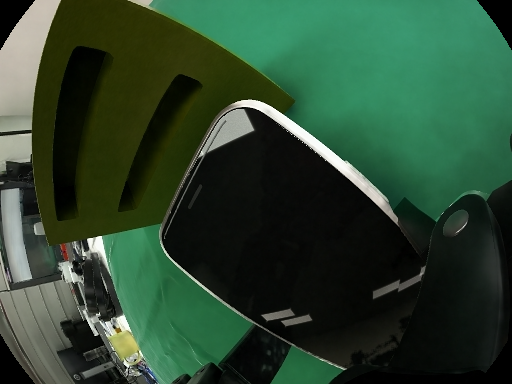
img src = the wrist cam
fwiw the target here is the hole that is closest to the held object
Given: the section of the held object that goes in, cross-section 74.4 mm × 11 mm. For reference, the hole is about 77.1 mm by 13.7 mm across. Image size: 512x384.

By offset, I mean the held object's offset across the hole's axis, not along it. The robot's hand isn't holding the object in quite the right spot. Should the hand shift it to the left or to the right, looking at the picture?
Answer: It should shift it to the left.
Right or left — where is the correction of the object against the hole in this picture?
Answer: Left
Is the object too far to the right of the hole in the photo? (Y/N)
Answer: Y
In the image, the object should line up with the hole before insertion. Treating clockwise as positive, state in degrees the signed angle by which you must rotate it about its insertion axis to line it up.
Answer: -2°
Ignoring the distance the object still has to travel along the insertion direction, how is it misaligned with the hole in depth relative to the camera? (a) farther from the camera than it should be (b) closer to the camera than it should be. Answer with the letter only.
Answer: b
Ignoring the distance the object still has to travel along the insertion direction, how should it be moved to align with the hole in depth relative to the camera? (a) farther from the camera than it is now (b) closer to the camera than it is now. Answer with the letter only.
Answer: a
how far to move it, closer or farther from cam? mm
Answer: farther, 3 mm
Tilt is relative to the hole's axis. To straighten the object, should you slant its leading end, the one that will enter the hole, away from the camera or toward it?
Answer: away
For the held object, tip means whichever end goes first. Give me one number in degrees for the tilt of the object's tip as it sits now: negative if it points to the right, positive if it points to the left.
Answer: +19°
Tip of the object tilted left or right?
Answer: Left
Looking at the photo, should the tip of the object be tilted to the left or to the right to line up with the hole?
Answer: To the right.
